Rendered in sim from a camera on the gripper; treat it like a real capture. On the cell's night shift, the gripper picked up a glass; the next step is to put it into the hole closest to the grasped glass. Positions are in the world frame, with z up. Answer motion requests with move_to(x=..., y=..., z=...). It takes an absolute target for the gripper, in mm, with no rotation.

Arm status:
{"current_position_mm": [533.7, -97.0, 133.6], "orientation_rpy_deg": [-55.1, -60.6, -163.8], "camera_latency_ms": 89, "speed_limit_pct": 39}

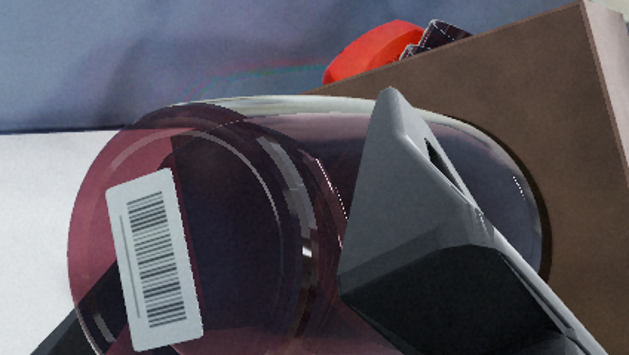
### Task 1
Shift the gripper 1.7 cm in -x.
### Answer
move_to(x=516.7, y=-97.0, z=133.6)
